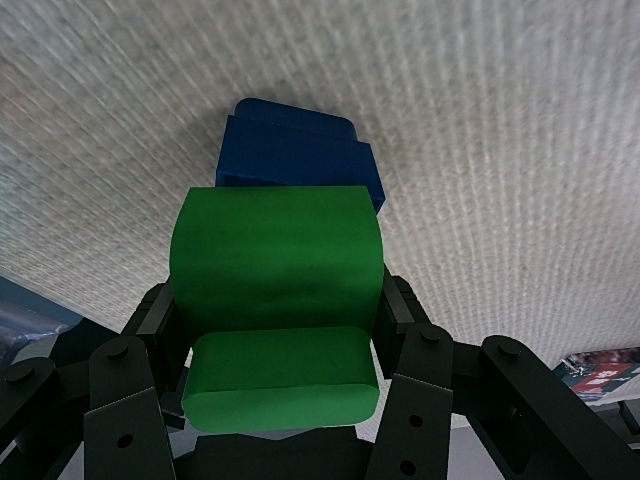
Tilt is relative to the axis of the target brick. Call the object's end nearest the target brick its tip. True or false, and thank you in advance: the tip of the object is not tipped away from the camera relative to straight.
False

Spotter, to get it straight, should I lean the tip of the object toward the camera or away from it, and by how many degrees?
Toward the camera, 9°

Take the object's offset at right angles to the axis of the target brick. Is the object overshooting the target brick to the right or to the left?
left

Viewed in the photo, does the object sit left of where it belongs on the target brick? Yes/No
Yes

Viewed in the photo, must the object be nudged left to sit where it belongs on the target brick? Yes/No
No

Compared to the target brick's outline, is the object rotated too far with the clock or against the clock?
against

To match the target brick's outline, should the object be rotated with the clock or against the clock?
with
